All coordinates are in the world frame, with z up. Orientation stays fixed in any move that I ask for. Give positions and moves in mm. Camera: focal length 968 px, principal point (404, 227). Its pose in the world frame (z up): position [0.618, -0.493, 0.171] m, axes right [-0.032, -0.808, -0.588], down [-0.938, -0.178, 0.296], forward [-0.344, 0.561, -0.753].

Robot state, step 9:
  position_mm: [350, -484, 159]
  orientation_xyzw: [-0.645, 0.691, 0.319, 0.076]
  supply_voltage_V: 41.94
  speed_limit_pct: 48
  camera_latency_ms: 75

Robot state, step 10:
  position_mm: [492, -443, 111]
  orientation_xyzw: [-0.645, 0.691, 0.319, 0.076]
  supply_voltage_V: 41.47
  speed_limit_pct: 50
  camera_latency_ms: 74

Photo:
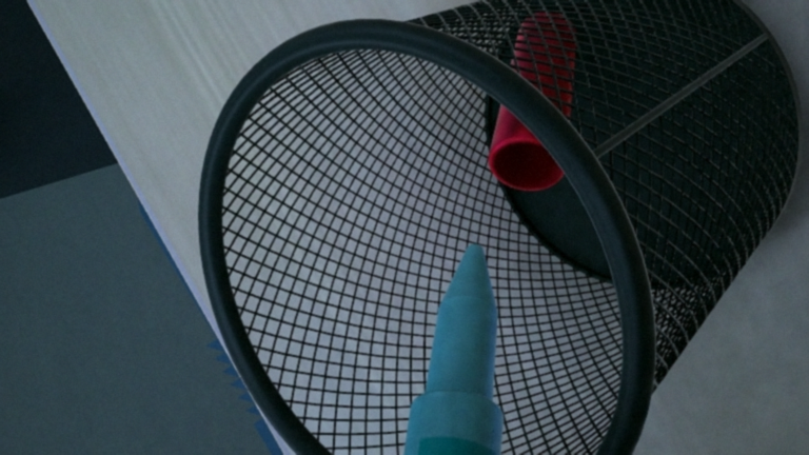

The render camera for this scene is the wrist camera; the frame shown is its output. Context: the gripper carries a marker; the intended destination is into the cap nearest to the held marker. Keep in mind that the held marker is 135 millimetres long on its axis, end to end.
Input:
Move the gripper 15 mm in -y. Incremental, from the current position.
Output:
[0, -15, 0]

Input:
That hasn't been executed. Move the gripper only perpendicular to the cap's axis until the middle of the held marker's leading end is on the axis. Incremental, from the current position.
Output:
[-3, -5, -4]

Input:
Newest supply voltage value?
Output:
41.47 V

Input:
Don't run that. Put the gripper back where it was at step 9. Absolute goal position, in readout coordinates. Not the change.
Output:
[350, -484, 159]
